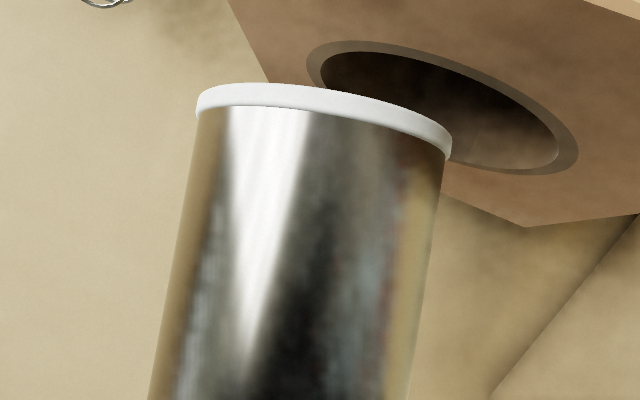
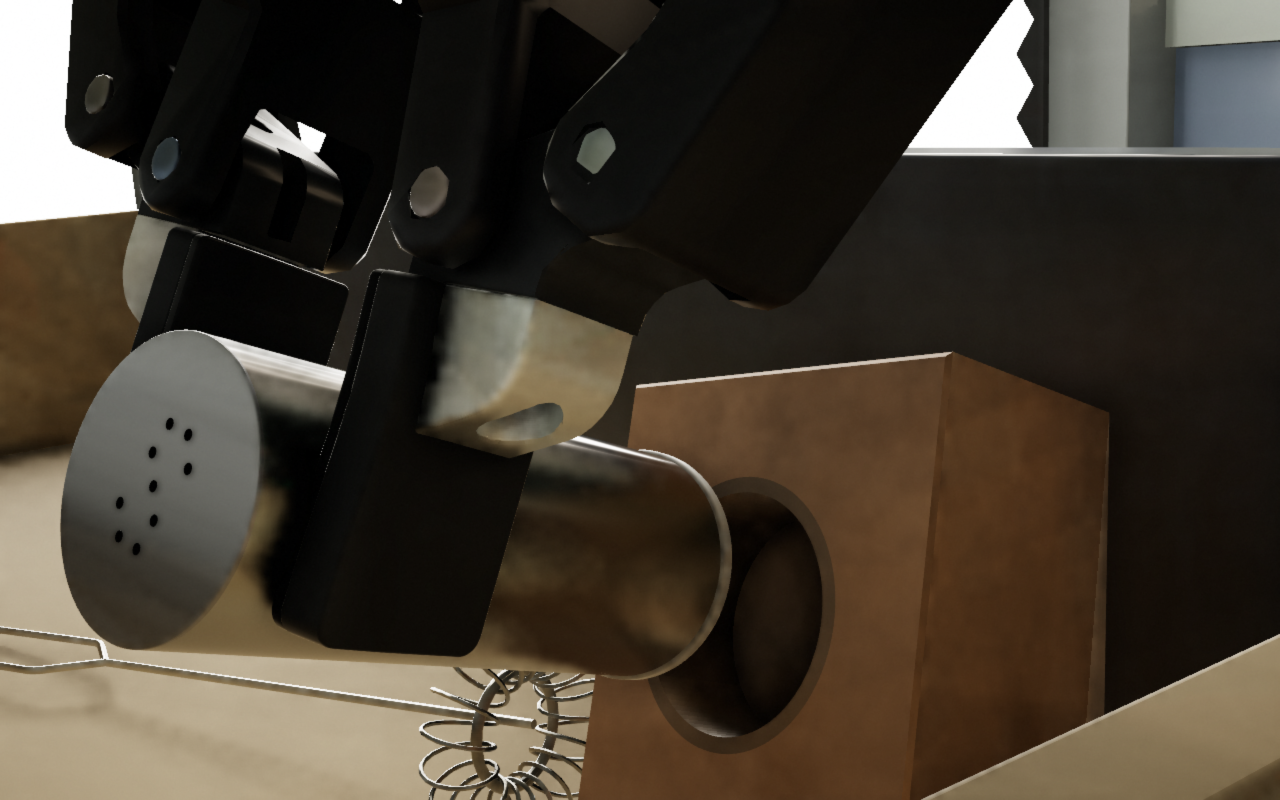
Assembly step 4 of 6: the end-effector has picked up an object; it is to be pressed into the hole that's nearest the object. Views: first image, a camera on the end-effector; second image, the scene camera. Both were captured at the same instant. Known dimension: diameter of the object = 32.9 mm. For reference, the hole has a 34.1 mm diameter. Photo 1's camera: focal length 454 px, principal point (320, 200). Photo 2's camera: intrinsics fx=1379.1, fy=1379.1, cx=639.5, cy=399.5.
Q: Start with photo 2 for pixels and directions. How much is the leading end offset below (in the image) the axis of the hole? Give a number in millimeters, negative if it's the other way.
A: -4.2
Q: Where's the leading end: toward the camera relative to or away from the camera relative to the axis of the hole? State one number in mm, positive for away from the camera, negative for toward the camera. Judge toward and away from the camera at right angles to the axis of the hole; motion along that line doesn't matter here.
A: 12.9
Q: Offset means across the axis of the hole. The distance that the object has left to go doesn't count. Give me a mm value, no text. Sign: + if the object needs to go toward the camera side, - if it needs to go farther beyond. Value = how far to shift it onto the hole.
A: 12.9
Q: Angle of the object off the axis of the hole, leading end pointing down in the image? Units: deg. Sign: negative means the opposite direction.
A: -1
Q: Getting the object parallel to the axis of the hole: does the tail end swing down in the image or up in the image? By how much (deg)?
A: 1 deg up
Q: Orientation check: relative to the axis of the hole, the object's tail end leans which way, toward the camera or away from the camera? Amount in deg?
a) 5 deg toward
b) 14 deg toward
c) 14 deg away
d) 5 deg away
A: b
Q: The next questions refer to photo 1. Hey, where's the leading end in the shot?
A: (324, 125)
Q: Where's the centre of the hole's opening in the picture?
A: (430, 118)
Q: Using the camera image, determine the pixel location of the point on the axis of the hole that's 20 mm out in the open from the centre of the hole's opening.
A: (374, 248)
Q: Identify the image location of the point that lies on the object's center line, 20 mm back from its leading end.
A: (299, 275)
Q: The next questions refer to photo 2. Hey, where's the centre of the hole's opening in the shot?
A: (731, 612)
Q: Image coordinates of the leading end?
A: (636, 564)
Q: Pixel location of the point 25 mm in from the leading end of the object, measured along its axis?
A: (521, 544)
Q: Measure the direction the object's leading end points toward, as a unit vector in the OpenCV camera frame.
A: [0.59, 0.20, 0.78]
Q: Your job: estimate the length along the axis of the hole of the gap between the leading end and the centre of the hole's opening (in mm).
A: 7.8
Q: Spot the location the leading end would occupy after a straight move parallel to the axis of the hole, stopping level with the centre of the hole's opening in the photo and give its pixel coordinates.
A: (677, 572)
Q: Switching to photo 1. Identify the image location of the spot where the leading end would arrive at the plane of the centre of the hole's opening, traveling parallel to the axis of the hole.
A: (348, 72)
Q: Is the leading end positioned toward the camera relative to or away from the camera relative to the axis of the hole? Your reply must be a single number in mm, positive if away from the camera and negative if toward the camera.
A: -4.4
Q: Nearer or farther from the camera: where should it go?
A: farther
